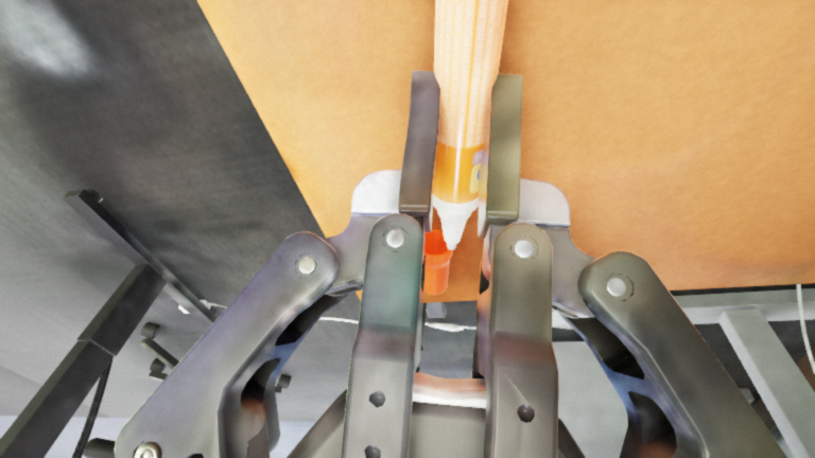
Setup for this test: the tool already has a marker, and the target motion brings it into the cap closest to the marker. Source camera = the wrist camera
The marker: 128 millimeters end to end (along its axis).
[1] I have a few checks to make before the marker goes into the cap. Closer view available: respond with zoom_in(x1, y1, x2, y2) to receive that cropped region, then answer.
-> zoom_in(390, 200, 530, 340)
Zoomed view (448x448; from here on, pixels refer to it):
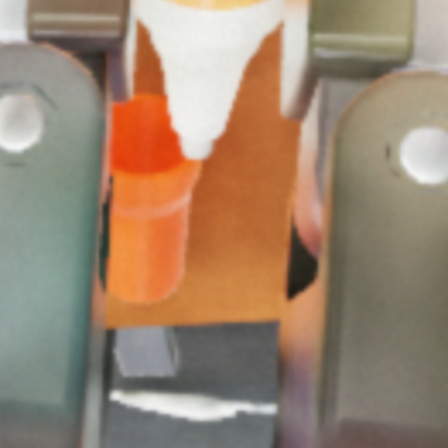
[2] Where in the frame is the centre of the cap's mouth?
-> (143, 135)
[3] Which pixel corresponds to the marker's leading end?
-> (195, 152)
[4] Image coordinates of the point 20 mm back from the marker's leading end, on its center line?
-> (206, 24)
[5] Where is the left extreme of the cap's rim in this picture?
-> (91, 133)
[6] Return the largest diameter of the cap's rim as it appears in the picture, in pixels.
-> 104 px
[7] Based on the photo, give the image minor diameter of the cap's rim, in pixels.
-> 75 px
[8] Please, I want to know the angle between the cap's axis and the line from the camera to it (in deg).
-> 43°
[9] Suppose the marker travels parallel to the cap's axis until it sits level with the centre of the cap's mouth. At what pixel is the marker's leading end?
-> (194, 175)
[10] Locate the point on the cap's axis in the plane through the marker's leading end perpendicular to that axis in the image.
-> (144, 112)
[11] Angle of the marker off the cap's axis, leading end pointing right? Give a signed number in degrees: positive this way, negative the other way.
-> -1
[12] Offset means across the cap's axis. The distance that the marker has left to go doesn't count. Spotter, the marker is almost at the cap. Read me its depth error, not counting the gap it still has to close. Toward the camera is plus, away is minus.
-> +6.1 mm
